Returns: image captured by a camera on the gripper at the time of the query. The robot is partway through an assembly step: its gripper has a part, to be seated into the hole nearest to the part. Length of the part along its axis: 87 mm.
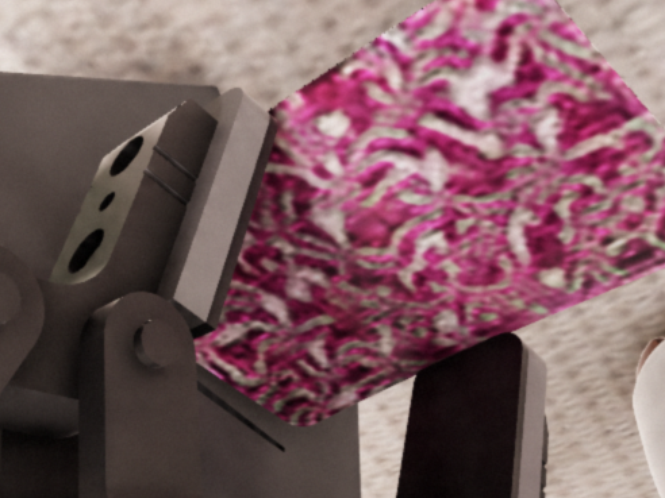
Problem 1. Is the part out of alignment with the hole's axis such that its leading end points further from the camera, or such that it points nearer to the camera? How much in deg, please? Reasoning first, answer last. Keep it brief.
If it were straight, the part would be seen about 56° from end-on
It's seen about 49° from end-on
Its rear end leans 56 - 49 = 7° nearer to the camera, so its leading end points further from the camera
Answer: Further, 7°
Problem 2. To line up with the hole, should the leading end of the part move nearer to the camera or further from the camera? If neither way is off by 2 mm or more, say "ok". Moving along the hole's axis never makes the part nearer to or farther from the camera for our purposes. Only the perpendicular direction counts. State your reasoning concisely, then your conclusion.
Leading end at (186, 353), hole at (178, 371)
Gap along the axis ≈ 2.9 mm
Pushed straight in, it lands at (174, 360)
Its miss has a component of 1.6 px further from the camera
Scale that way ≈ 3.27 px/mm
Offset = 1.6 / 3.27 = 0.5 mm
Answer: ok
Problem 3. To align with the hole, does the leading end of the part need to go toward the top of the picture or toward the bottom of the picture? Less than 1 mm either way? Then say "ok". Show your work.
Leading end at (186, 353), hole at (178, 371)
Gap along the axis ≈ 2.9 mm
Pushed straight in, it lands at (174, 360)
Its miss has a component of 11.1 px toward the top of the picture
Scale that way ≈ 5.74 px/mm
Offset = 11.1 / 5.74 = 1.9 mm
Answer: Down
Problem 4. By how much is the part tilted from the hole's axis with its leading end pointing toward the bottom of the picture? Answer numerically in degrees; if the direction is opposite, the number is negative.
-1
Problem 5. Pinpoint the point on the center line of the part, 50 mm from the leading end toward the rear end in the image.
(414, 231)
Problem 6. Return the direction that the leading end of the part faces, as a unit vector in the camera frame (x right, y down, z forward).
[-0.71, 0.42, 0.57]
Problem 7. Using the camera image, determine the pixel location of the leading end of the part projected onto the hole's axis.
(191, 364)
